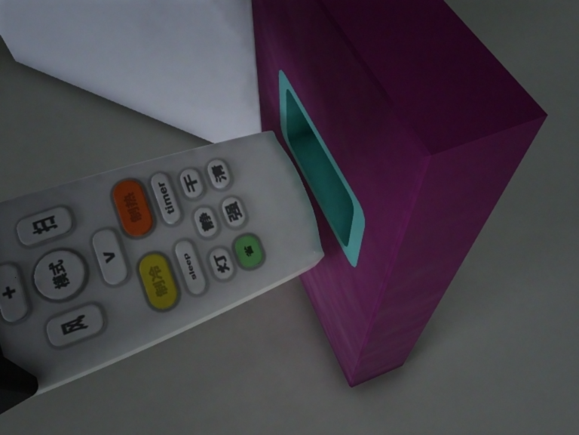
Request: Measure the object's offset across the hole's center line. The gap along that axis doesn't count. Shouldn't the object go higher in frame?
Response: Yes

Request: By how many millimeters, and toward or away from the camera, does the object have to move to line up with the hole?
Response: 10.3 mm toward the camera.

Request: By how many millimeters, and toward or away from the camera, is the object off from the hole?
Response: 10.3 mm away from the camera.
